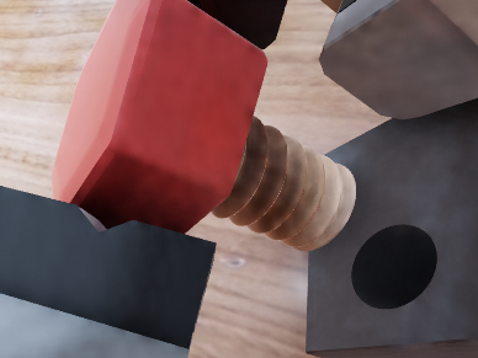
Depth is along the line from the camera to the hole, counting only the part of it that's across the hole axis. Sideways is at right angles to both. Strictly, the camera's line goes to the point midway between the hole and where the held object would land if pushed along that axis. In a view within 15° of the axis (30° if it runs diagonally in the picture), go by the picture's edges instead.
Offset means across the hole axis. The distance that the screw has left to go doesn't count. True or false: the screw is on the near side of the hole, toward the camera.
False
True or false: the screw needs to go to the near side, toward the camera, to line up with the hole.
True
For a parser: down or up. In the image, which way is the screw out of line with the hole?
up
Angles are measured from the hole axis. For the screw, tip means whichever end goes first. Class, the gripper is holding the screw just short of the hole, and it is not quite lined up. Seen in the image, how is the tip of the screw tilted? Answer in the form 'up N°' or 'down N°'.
up 2°
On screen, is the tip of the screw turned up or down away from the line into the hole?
up
